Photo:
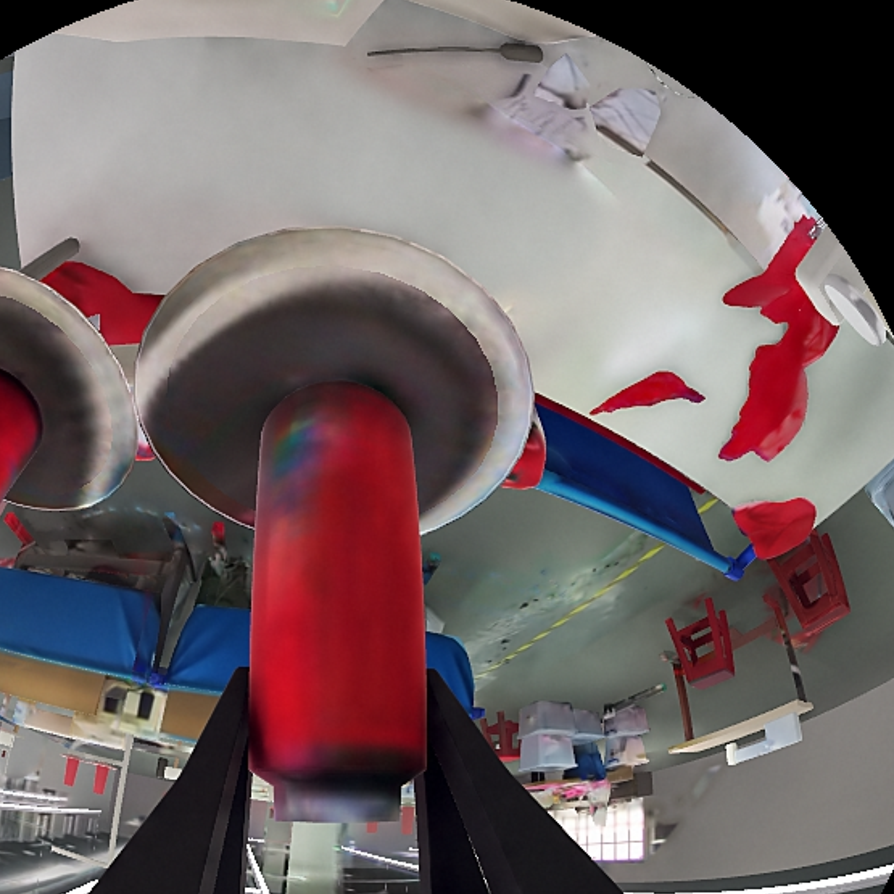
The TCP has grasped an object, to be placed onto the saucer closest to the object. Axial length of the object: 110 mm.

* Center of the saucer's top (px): [329, 425]
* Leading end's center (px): [336, 437]
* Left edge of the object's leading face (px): [265, 434]
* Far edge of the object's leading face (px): [330, 485]
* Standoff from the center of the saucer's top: 4.3 mm
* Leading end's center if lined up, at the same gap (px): [328, 434]
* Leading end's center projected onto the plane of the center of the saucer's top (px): [336, 429]
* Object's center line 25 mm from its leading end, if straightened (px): [330, 493]

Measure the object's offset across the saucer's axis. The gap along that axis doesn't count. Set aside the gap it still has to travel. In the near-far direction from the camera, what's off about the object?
It's too far from the camera.
